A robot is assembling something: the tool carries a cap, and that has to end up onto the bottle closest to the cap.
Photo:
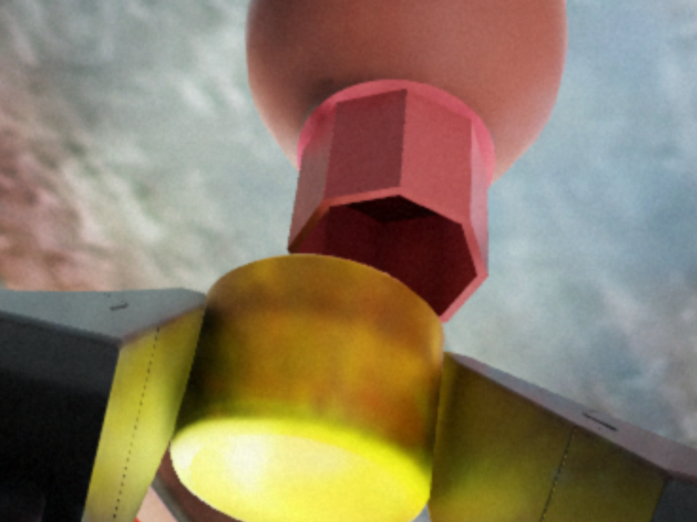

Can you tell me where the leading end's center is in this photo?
[324, 316]
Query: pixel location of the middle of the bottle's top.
[386, 262]
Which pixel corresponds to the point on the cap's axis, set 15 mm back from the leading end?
[308, 409]
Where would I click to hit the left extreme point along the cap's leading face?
[209, 299]
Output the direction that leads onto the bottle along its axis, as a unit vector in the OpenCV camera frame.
[0.15, -0.62, 0.77]
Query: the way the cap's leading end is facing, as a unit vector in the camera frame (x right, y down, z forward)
[0.19, -0.76, 0.62]
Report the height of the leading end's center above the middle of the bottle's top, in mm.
8.0
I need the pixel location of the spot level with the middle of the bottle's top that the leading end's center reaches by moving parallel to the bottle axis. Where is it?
[329, 277]
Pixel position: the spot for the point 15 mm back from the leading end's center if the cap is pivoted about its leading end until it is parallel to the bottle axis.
[314, 396]
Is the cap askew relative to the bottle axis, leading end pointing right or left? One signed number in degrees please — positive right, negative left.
+3
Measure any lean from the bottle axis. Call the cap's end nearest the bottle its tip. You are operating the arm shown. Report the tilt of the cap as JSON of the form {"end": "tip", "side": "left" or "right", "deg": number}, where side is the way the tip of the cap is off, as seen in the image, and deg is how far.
{"end": "tip", "side": "right", "deg": 3}
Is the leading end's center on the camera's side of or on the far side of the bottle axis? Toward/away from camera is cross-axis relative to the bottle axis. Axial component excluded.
far side
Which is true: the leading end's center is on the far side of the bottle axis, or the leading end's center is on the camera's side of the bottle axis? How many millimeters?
4.1 mm to the far side
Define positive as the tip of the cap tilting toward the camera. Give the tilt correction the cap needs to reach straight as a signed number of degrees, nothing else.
-12
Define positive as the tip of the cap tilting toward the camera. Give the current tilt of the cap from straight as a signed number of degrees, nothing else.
12
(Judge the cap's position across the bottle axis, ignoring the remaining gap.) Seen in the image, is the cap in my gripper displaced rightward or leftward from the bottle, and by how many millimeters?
Leftward, 8.0 mm
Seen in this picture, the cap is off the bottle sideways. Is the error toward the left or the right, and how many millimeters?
Toward the left, 8.0 mm
